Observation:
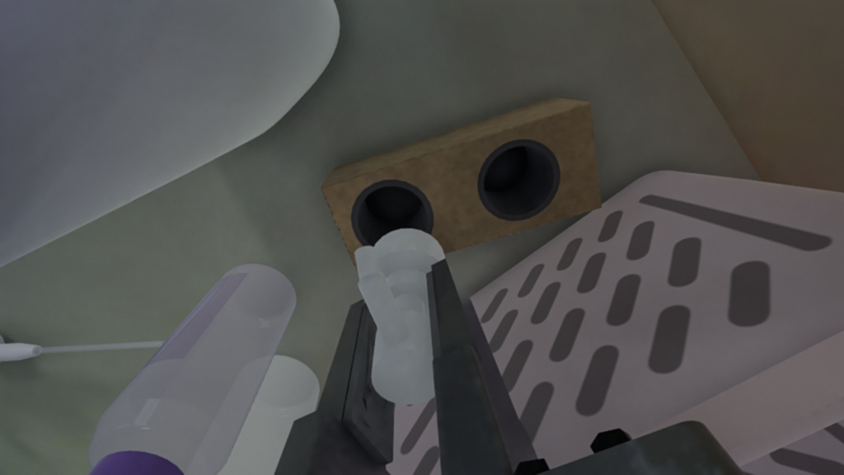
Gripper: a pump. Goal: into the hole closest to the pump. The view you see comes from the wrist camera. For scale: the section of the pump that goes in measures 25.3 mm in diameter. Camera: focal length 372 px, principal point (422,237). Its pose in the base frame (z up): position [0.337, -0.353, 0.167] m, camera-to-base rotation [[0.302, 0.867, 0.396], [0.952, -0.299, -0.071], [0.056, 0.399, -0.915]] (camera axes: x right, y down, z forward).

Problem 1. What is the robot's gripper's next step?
Shift the pump 5.2 mm left and 6.0 mm toward the camera. Then slide it straight in.
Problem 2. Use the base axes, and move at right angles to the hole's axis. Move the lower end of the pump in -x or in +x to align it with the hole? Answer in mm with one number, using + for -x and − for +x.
+7.4
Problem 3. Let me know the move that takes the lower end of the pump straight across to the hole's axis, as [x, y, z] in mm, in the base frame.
[-7.4, -3.0, 0.0]
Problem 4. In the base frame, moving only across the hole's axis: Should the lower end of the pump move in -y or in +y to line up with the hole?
-y
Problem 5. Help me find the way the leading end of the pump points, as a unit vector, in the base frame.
[0.02, 0.02, -1.00]
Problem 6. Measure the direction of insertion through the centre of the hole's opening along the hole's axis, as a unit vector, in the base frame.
[0.00, 0.00, -1.00]
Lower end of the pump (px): (407,262)
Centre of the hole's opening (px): (392,220)
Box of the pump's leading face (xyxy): [369, 227, 444, 294]
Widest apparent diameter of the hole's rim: 70 px
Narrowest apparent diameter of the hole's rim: 66 px
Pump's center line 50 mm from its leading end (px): (406,370)
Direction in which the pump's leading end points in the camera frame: [-0.03, -0.39, 0.92]
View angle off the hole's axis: 21 degrees
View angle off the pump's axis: 27 degrees
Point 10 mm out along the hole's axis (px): (392,230)
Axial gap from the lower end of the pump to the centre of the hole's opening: 23.2 mm
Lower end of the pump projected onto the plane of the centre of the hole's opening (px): (406,234)
